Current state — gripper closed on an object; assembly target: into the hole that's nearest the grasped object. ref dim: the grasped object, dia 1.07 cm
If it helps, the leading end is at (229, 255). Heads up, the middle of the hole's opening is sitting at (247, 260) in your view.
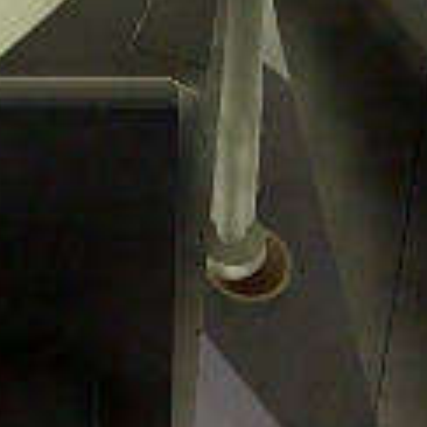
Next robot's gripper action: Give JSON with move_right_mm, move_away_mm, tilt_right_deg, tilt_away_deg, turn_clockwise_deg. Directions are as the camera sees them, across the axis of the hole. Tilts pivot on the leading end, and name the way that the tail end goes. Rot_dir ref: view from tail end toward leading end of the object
{"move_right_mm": 2.7, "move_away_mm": 6.5, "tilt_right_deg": 1, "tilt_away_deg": 0, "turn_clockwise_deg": 0}
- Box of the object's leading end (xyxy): [195, 226, 263, 286]
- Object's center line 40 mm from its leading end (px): (240, 31)
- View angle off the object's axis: 40.6°
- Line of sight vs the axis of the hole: 40.5°
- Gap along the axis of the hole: 8.1 mm
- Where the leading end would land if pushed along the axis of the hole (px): (227, 294)
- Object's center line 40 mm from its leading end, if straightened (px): (243, 31)
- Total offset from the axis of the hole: 7.1 mm
